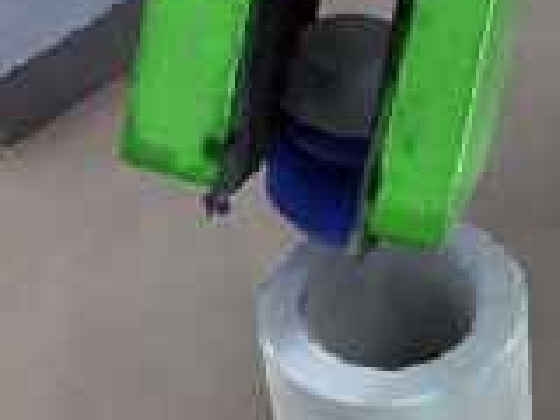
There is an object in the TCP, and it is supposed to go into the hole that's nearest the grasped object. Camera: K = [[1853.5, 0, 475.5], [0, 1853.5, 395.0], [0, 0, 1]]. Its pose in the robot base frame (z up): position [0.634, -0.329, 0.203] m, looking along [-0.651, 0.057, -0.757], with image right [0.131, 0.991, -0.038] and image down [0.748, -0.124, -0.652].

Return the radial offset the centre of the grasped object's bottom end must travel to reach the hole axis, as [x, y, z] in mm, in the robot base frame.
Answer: [8.7, 3.2, 0.0]
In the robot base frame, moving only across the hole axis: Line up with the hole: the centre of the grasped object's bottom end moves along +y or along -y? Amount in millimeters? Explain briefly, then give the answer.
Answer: Move right ≈ 3.3 mm, along [0.01, 1.00, 0.00]
Move farther from the camera ≈ -8.7 mm, along [-1.00, 0.01, 0.00]
y: 3.3 × 1.0 + -8.7 × 0.01 = 3.2 mm
Answer: +y, 3.2 mm
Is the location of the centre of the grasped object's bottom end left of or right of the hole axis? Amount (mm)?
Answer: Left, 3.3 mm
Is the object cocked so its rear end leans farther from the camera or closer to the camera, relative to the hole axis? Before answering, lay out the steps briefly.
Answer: If it were straight, the object would be seen about 47° from end-on
It's seen about 53° from end-on
Its rear end leans 53 - 47 = 6° farther from the camera, so its leading end points closer to the camera
Answer: Farther
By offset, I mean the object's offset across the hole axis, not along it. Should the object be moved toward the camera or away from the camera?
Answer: toward the camera
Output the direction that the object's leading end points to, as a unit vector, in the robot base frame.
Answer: [0.10, -0.19, -0.98]
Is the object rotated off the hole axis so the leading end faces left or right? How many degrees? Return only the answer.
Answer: Left, 11°
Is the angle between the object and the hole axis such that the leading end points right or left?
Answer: Left
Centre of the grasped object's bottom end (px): (341, 211)
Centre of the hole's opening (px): (392, 300)
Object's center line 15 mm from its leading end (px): (358, 56)
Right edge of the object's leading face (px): (411, 214)
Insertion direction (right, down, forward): [0.04, 0.65, 0.76]
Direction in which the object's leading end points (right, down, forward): [-0.14, 0.73, 0.67]
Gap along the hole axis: 2.2 mm
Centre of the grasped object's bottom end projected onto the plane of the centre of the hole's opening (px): (344, 230)
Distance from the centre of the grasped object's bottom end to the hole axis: 9.3 mm
